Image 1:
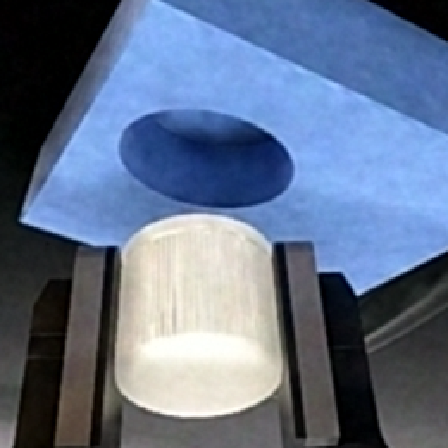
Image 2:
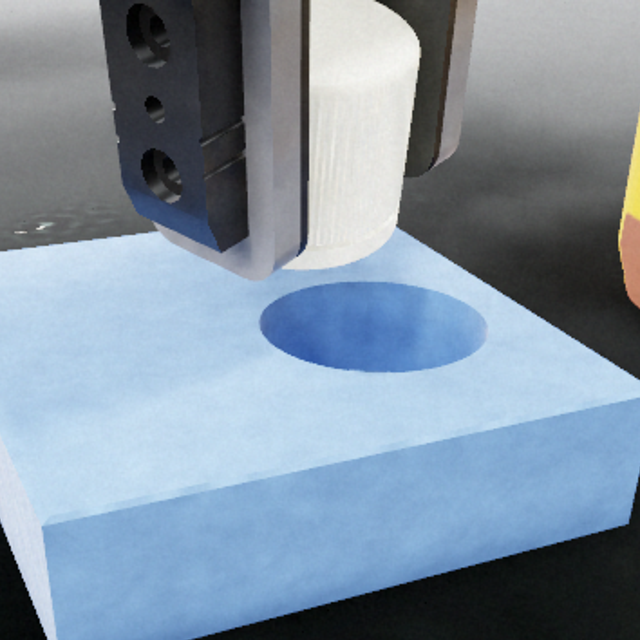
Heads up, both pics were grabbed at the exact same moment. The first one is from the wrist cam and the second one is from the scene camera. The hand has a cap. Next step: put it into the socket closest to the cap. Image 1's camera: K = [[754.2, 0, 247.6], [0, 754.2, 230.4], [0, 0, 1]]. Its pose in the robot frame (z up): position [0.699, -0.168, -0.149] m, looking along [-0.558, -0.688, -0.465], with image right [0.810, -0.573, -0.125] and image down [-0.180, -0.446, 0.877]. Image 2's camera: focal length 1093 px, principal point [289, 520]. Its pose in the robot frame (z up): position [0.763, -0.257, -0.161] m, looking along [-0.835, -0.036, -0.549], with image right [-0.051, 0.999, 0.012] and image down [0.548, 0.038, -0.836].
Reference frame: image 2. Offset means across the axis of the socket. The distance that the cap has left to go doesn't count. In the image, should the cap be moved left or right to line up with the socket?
Right
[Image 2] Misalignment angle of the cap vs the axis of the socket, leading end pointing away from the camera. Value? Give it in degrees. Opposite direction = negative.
15
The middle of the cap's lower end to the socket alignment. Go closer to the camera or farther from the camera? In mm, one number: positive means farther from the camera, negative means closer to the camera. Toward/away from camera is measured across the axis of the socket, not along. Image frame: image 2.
-9
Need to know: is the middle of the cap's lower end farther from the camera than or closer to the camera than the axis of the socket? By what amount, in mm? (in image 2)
farther, 9 mm
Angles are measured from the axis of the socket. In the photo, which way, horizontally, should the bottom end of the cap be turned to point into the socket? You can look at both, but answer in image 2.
Right
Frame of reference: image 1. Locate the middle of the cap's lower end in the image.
[197, 262]
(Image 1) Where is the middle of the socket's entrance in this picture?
[205, 163]
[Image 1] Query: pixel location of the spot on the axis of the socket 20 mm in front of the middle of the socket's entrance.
[188, 262]
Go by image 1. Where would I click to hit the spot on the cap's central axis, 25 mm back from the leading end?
[199, 380]
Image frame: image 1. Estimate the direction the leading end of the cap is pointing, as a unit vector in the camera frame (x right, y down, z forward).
[-0.06, -0.78, 0.63]
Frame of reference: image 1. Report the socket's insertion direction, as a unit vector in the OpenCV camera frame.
[0.12, -0.88, 0.46]
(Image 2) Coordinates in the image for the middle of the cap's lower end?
[294, 209]
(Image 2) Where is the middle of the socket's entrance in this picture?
[373, 323]
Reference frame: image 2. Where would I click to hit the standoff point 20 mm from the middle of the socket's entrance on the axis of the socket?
[381, 180]
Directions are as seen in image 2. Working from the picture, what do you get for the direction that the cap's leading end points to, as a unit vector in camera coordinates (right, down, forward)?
[-0.05, 0.66, 0.75]
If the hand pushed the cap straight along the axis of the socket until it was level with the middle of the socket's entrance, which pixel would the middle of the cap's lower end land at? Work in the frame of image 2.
[293, 297]
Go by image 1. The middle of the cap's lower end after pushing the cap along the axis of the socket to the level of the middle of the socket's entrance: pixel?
[208, 203]
